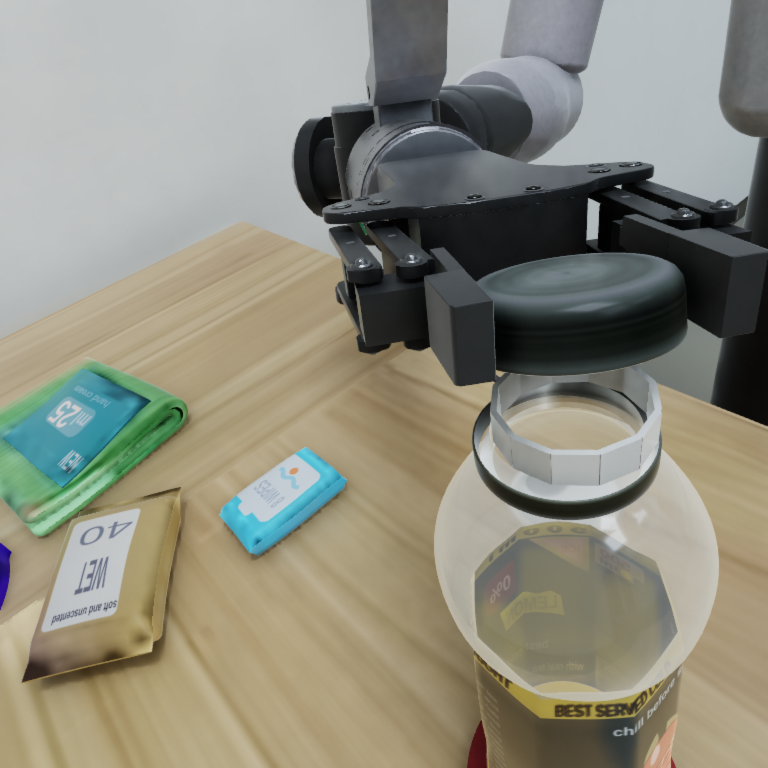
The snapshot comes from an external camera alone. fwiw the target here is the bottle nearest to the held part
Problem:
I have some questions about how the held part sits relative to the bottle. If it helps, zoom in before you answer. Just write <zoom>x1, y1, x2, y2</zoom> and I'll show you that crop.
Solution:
<zoom>378, 160, 768, 550</zoom>
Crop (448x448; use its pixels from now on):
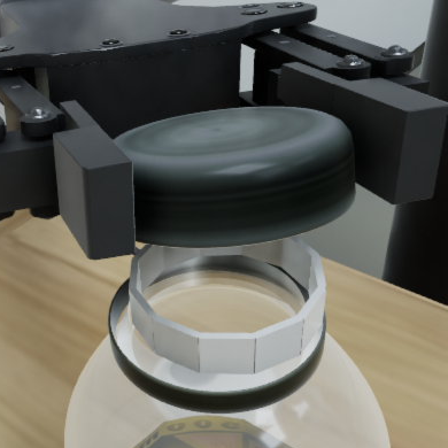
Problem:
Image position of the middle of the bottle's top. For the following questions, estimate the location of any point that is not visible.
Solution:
(222, 272)
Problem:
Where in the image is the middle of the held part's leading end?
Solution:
(221, 203)
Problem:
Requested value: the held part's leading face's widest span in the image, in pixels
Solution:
254 px
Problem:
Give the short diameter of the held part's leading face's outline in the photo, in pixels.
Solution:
79 px
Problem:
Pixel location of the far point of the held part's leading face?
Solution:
(223, 170)
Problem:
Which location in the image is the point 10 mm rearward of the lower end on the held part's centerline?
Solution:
(217, 147)
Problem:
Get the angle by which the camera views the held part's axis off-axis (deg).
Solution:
71°
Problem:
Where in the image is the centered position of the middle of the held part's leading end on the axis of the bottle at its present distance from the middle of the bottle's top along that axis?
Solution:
(222, 201)
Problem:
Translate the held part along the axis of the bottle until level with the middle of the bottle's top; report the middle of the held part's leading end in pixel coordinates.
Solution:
(221, 274)
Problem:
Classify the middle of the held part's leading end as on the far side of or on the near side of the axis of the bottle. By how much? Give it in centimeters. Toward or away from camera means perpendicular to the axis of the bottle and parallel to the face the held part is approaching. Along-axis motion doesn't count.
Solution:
near side, 0.1 cm
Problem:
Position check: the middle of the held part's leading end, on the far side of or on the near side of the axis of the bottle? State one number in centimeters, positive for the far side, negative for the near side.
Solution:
-0.1
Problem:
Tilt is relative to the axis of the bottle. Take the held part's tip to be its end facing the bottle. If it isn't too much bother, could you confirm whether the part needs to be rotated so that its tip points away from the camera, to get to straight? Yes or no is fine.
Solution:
Yes
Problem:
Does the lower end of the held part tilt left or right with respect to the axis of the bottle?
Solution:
right
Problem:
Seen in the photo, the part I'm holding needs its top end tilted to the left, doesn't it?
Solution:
No
